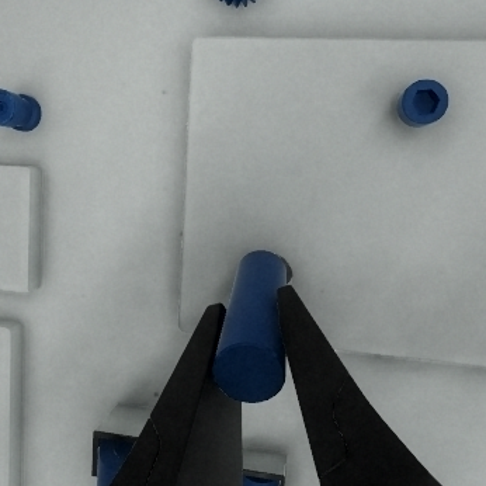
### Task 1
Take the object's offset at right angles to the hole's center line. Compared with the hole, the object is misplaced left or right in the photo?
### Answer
Left
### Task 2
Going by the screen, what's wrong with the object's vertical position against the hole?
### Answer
It's high
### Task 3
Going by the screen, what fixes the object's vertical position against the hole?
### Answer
Bring it lower
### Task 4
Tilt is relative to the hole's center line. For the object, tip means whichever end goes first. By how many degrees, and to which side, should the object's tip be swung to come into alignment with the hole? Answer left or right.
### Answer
3 degrees, right
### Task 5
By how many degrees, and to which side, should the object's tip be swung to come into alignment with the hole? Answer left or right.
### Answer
3 degrees, right
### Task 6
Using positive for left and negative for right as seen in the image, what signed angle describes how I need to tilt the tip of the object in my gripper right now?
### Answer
-3°
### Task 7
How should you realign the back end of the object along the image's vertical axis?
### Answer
Tilt it up
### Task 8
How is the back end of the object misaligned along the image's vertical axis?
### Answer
Tilted down
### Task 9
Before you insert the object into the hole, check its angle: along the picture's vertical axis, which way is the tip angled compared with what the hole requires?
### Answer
Up
